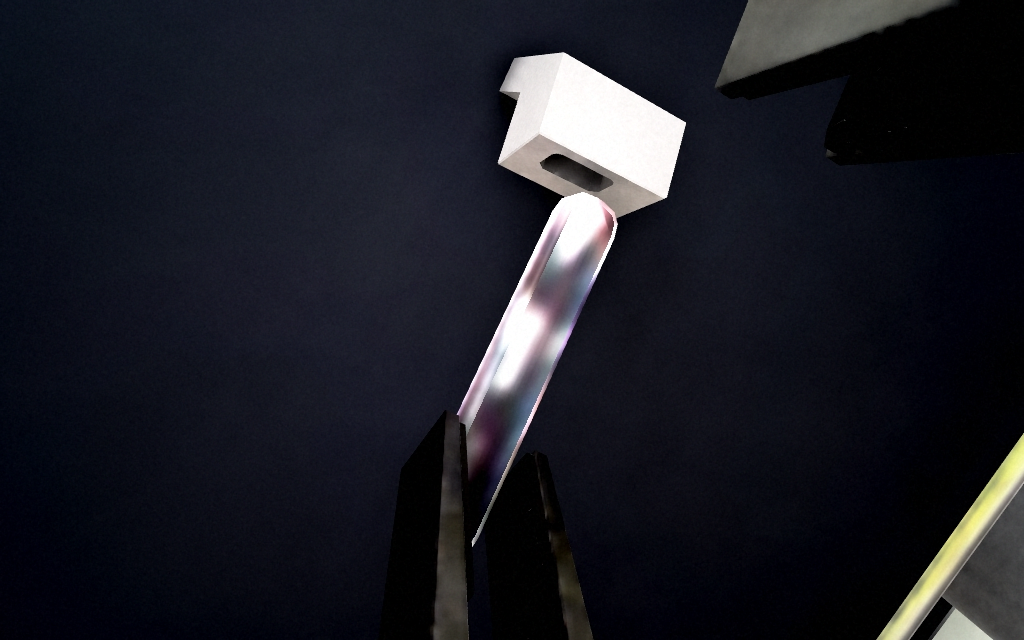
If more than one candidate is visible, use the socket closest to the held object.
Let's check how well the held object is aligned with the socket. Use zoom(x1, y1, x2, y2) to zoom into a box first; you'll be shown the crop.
zoom(440, 90, 820, 470)
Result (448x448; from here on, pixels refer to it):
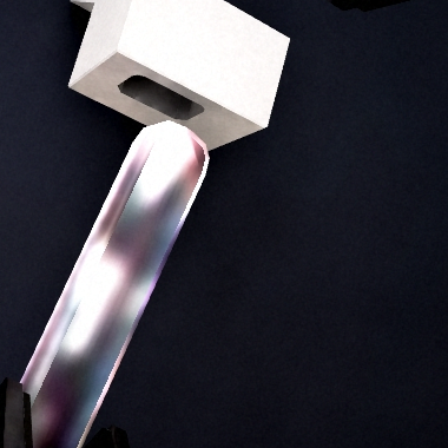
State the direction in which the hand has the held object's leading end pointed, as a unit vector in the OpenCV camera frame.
[0.42, -0.90, 0.14]
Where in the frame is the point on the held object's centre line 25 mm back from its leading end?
(139, 222)
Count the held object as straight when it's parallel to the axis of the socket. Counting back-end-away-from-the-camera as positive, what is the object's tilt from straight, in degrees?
4 degrees
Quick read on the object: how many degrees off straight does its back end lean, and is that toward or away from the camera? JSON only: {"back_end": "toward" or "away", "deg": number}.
{"back_end": "away", "deg": 4}
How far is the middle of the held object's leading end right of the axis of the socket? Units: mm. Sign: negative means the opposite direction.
7
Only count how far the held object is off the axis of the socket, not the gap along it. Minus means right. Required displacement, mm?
7 mm
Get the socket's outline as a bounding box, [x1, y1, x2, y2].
[117, 75, 203, 119]
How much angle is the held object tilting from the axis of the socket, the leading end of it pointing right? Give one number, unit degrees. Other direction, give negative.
9
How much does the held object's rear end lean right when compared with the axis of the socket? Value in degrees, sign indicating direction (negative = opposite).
-9
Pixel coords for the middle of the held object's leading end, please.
(182, 130)
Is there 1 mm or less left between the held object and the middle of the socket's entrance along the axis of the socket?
no
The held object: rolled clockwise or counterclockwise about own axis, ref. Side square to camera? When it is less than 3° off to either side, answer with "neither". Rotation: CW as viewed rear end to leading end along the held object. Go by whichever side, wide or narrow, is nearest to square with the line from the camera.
clockwise
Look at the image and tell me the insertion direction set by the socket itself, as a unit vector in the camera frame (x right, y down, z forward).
[0.28, -0.93, 0.22]
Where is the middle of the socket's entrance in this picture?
(160, 98)
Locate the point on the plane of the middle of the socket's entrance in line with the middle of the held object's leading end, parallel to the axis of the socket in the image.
(192, 94)
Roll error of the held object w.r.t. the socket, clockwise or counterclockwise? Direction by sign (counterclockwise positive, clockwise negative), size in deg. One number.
-1
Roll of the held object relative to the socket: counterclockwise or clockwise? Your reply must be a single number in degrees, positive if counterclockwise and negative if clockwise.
-1
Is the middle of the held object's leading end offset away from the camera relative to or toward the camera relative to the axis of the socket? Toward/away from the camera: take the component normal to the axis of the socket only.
toward
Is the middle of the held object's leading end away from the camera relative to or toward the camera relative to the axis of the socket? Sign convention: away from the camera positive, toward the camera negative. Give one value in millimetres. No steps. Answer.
-7
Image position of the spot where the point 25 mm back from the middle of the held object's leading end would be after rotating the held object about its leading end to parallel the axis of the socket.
(155, 226)
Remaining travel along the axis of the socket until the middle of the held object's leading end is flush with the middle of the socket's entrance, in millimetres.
10 mm
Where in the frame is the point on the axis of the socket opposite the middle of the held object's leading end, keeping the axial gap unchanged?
(150, 133)
